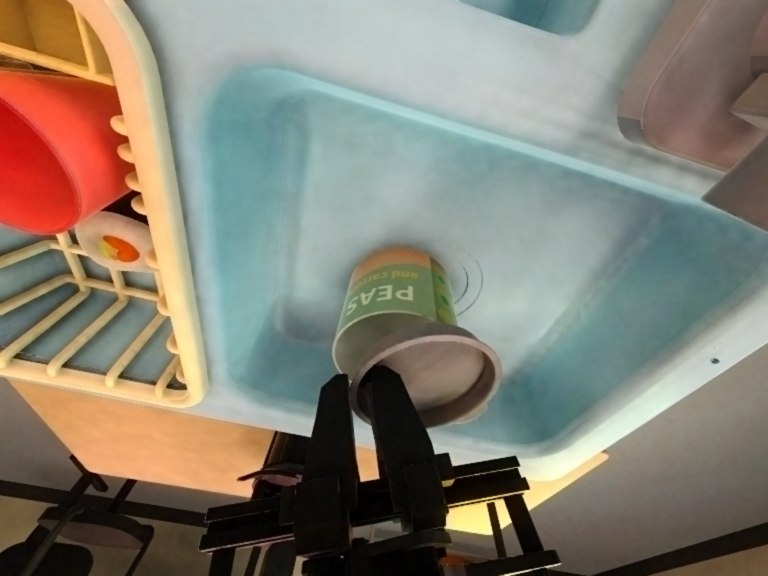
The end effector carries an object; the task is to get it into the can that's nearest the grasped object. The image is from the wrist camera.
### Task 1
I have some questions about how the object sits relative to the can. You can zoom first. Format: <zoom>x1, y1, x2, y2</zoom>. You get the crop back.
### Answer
<zoom>220, 160, 570, 510</zoom>
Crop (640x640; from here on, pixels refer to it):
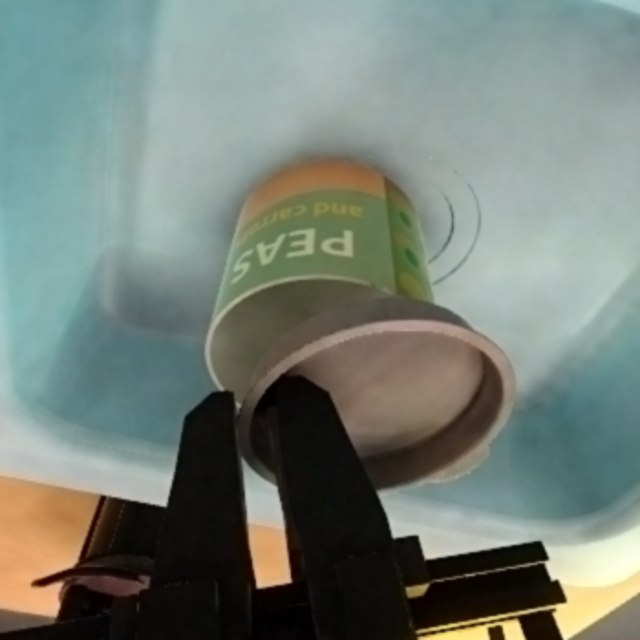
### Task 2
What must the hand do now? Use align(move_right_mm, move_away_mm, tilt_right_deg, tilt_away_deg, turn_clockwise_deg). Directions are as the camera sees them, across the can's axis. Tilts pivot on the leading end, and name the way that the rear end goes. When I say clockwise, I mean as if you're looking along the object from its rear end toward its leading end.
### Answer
align(-11.4, 1.4, -11, 0, 0)
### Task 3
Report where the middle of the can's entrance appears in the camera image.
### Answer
(323, 365)
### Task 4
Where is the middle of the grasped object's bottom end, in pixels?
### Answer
(367, 386)
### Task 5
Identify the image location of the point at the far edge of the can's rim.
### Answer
(325, 432)
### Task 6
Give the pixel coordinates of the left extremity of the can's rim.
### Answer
(209, 362)
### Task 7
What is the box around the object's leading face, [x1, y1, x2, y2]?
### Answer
[248, 297, 483, 456]
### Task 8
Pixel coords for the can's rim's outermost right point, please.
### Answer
(440, 367)
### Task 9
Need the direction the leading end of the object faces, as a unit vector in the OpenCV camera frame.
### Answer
[-0.13, -0.58, 0.80]
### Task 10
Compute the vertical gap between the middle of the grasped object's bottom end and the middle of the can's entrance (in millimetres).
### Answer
7.8
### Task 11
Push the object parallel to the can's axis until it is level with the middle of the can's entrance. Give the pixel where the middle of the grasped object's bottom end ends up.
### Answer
(366, 362)
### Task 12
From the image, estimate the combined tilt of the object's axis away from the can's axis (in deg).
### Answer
11
